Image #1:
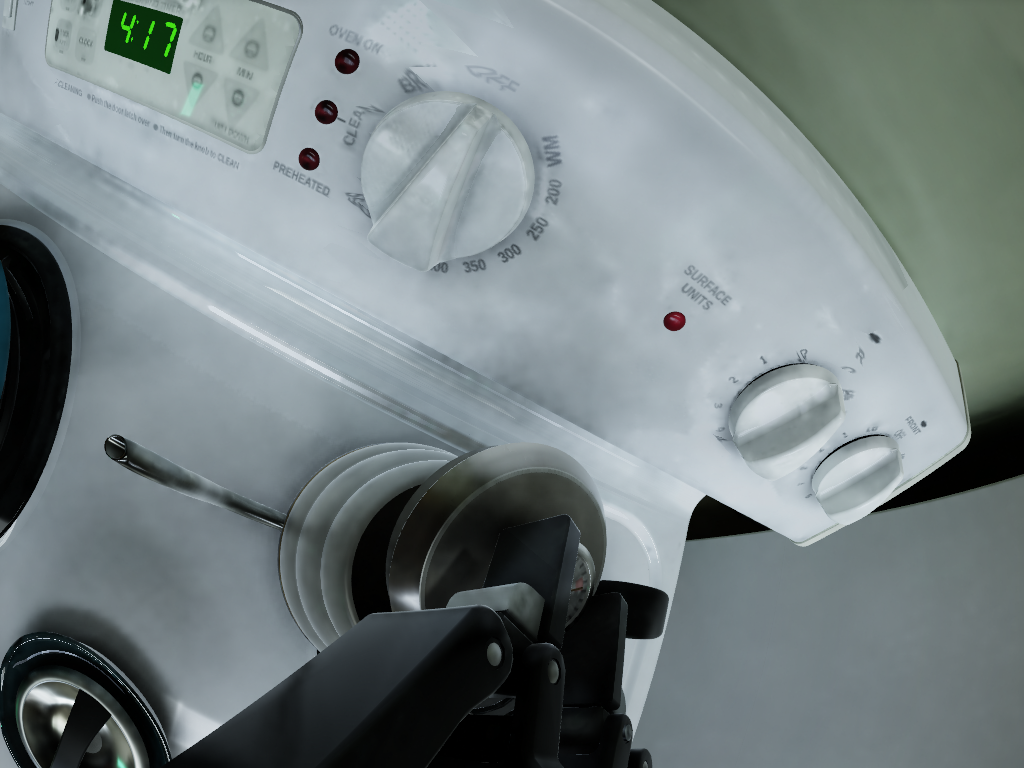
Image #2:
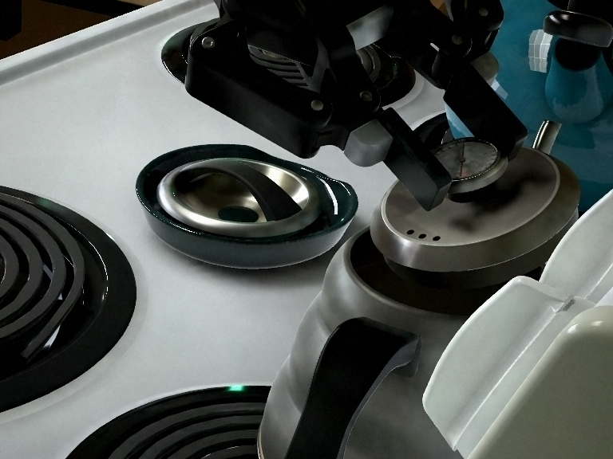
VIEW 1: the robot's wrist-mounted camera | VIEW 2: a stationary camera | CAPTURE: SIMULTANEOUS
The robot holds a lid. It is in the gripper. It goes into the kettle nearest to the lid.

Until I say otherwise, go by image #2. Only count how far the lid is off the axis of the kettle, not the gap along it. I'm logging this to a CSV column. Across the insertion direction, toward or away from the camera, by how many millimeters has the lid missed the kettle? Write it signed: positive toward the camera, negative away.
7

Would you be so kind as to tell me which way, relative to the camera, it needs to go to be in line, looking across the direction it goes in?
Away from the camera

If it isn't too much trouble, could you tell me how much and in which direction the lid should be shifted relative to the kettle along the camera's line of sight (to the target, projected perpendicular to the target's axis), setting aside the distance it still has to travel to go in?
7 mm away from the camera

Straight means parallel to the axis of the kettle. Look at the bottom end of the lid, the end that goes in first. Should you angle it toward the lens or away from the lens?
toward

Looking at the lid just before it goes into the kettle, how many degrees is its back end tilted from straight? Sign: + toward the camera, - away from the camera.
+9°

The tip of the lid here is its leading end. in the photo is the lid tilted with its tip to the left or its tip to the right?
right

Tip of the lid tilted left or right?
Right

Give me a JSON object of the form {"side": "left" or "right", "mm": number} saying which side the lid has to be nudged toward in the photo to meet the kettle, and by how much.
{"side": "left", "mm": 10}

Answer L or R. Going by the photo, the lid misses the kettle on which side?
R

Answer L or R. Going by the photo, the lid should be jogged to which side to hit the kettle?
L
